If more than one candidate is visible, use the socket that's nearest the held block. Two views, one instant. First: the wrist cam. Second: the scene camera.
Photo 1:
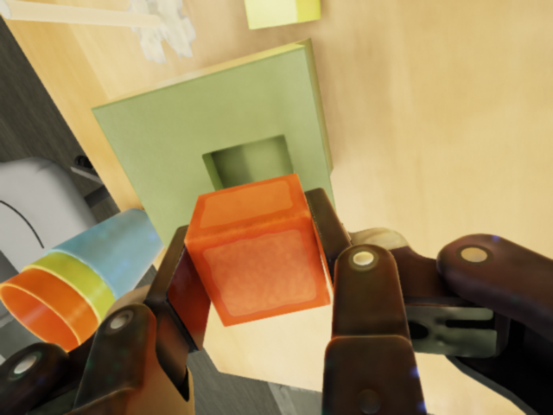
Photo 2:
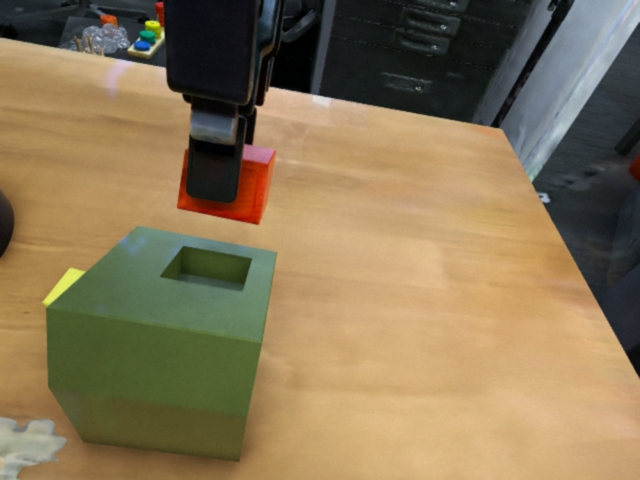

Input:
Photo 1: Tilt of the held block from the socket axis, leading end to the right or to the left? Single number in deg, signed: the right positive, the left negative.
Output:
-0.6
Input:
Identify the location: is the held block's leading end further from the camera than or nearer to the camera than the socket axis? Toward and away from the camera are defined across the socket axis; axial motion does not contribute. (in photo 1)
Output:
Further
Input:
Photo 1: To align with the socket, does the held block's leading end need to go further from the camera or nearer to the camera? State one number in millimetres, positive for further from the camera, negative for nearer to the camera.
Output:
-2.9
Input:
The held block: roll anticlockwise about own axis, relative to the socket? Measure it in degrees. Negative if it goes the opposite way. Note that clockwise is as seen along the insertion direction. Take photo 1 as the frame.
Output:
-0.9
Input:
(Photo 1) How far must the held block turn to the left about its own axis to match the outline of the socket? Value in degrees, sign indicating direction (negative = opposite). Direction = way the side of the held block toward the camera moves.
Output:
0.9
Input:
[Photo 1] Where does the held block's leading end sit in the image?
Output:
[260, 225]
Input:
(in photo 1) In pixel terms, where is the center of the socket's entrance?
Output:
[254, 182]
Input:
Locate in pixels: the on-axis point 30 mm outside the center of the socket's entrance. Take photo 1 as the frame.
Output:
[254, 213]
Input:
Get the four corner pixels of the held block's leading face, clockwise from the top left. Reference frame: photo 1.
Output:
[197, 194], [296, 170], [315, 252], [229, 272]
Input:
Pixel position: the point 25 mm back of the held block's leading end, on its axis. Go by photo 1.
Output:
[262, 268]
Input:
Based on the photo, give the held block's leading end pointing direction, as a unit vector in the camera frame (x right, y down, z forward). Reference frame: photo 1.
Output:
[-0.07, -0.48, 0.87]
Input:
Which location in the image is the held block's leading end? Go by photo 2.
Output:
[226, 205]
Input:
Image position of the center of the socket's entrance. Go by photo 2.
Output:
[210, 266]
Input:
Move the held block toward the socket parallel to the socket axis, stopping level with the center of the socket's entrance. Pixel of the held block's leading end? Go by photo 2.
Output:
[217, 266]
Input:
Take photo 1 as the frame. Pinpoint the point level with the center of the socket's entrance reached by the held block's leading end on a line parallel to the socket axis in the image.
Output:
[259, 187]
